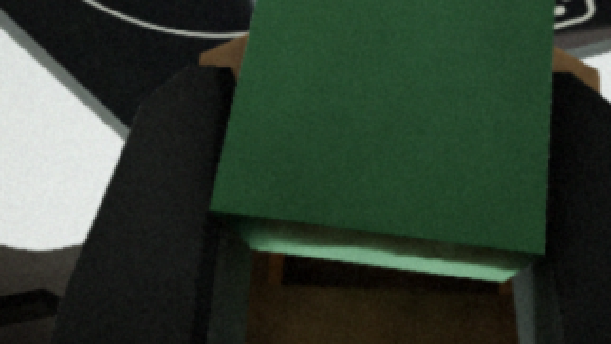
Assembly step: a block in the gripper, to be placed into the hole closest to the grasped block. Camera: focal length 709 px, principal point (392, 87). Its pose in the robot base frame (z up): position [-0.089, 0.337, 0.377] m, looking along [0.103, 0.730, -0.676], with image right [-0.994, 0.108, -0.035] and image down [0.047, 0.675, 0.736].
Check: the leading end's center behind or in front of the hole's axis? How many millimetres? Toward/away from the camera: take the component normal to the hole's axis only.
behind, 0.1 mm
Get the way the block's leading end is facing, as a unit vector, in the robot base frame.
[0.14, 0.93, -0.35]
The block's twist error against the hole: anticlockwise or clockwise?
The twist error is clockwise.
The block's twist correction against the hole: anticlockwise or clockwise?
The twist correction is anticlockwise.
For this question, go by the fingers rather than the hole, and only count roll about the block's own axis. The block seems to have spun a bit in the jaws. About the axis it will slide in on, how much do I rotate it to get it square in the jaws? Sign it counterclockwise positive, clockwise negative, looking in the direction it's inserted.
8°
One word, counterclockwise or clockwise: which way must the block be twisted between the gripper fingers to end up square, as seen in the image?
counterclockwise
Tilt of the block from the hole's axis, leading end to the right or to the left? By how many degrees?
left, 1°
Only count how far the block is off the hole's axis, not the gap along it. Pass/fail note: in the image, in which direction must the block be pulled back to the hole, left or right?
Right
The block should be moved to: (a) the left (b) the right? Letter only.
b
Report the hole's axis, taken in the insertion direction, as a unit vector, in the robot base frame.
[0.12, 0.93, -0.35]
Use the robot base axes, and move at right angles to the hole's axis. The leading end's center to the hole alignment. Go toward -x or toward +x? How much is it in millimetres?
-x, 0.9 mm
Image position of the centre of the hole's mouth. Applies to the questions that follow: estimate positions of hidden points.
(394, 173)
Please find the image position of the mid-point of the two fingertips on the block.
(382, 101)
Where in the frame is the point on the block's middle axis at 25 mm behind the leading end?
(395, 83)
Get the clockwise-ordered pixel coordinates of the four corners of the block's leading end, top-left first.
(290, 23), (519, 52), (504, 283), (244, 248)
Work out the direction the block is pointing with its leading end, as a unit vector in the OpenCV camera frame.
[-0.03, 0.37, 0.93]
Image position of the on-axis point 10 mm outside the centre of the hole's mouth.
(395, 157)
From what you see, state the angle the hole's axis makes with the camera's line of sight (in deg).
15°
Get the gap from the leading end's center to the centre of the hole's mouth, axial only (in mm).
16.2 mm
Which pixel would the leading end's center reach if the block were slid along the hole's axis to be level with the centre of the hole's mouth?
(389, 172)
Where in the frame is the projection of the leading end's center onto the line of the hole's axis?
(396, 145)
